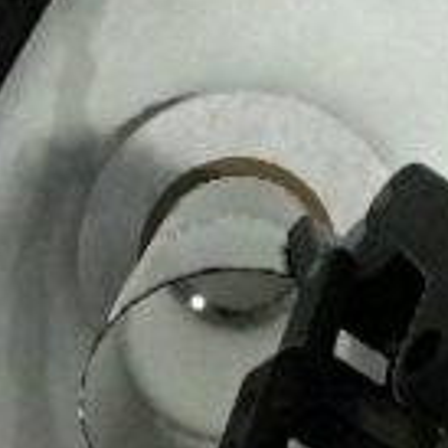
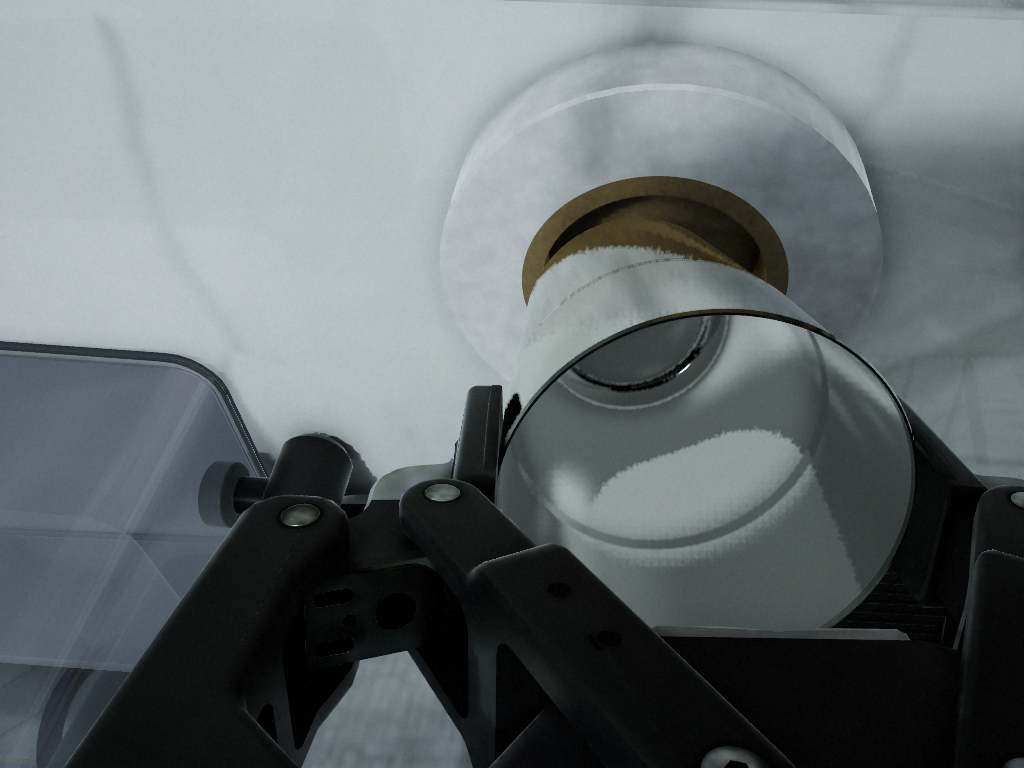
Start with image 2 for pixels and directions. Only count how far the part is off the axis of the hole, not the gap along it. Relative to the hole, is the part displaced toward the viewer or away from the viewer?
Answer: Toward the viewer

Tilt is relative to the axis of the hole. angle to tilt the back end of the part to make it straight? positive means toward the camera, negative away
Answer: -23°

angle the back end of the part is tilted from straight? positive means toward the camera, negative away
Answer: +23°

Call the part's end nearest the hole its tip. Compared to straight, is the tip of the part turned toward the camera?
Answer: No

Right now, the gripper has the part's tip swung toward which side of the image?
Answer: Left

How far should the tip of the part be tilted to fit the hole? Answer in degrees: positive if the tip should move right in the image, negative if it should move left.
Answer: +8°

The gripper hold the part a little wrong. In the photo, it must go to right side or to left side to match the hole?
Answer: Right side

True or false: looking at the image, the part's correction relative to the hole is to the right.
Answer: True

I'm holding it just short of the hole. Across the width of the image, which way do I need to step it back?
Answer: To the right.
